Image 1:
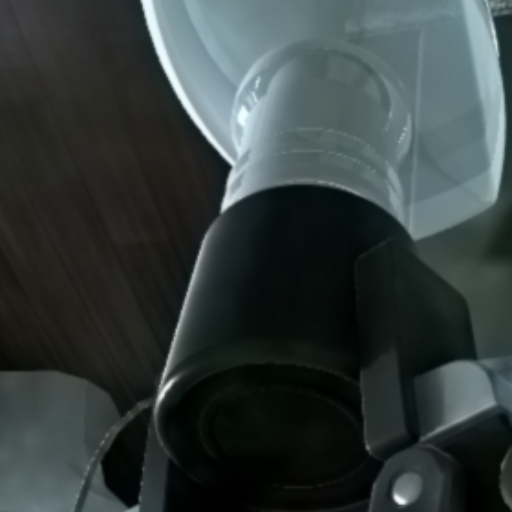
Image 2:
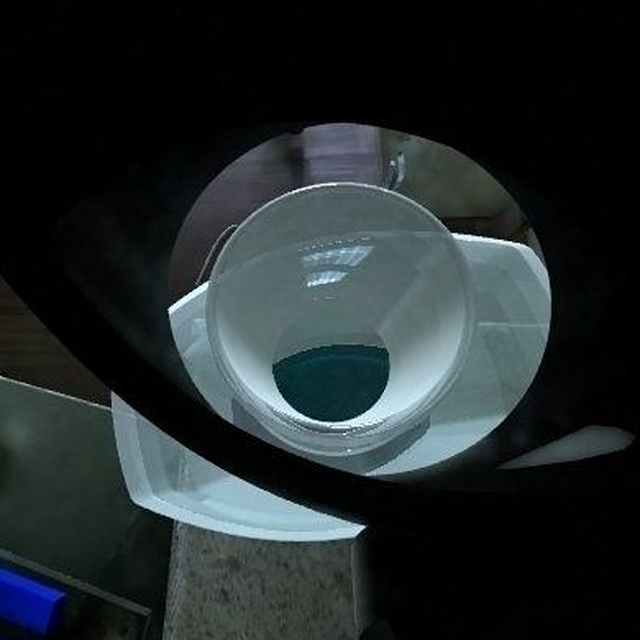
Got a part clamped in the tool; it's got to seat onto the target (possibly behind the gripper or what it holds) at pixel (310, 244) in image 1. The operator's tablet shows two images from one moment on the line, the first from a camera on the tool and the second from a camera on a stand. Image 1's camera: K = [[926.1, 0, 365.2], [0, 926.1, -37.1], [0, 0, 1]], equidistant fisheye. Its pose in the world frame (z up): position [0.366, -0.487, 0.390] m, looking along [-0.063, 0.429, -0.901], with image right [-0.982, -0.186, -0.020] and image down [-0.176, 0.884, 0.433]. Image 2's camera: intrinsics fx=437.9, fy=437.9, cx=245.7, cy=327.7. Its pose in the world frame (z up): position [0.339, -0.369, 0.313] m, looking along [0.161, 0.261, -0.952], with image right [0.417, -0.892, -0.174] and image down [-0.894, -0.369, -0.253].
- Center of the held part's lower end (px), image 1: [310, 272]
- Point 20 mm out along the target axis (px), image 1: [303, 320]
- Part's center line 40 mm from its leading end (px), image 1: [286, 439]
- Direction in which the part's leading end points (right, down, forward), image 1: [0.04, -0.37, 0.93]
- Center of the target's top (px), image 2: [334, 299]
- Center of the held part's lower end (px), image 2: [349, 280]
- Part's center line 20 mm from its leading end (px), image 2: [388, 163]
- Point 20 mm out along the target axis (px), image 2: [338, 224]
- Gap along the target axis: 9.3 mm
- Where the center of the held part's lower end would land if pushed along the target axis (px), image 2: [345, 306]
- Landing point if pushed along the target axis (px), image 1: [313, 239]
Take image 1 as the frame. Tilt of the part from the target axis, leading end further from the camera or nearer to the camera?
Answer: Further
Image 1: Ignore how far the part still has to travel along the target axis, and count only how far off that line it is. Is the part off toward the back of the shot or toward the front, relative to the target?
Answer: Toward the front
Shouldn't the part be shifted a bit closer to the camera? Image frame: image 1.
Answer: No
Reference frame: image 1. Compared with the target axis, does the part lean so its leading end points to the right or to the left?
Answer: Right
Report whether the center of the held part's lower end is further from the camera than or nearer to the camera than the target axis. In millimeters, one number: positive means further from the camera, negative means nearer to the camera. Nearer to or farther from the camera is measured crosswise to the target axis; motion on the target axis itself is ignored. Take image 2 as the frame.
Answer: -0.8
